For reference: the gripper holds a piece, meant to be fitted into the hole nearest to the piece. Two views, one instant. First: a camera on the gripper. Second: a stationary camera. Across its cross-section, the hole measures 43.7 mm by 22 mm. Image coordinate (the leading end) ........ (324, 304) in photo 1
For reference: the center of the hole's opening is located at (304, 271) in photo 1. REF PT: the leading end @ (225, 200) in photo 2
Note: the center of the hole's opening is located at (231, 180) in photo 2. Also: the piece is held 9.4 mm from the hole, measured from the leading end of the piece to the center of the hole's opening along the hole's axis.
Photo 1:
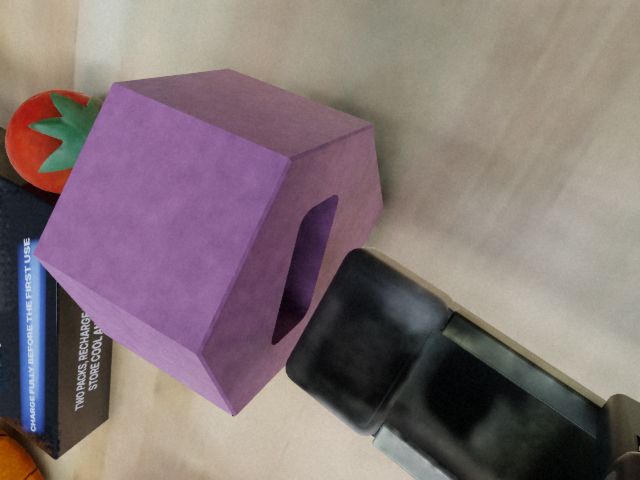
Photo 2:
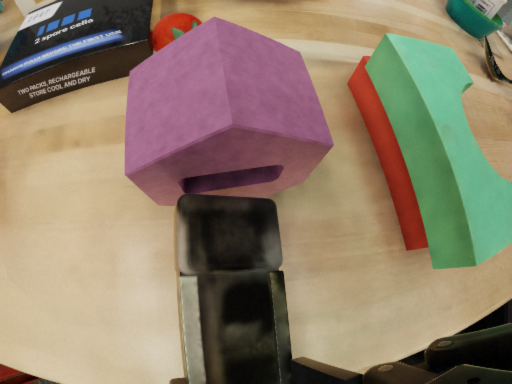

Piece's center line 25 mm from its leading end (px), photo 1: (402, 361)
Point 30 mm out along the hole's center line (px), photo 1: (403, 321)
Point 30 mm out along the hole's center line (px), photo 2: (244, 250)
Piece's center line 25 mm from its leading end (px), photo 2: (229, 263)
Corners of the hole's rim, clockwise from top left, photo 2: (176, 179), (286, 163), (277, 180), (185, 194)
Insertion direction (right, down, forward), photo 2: [-0.18, -0.95, 0.26]
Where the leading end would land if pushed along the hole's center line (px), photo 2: (222, 178)
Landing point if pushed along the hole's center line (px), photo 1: (294, 289)
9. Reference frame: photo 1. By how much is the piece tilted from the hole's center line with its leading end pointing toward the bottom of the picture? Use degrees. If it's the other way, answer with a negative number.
-8
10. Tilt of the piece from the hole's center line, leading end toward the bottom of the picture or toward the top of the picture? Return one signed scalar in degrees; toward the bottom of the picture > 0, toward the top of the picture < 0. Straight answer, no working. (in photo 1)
-8
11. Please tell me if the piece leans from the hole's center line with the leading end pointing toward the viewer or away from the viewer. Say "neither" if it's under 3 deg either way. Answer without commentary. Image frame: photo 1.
neither
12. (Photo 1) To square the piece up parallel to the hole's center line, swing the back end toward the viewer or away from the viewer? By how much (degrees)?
1 deg away
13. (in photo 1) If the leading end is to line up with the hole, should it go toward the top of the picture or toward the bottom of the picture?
Up
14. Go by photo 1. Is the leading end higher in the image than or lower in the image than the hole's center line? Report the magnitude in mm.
5.5 mm lower
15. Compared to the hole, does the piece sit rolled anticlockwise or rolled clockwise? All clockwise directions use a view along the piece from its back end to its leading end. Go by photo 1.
Clockwise
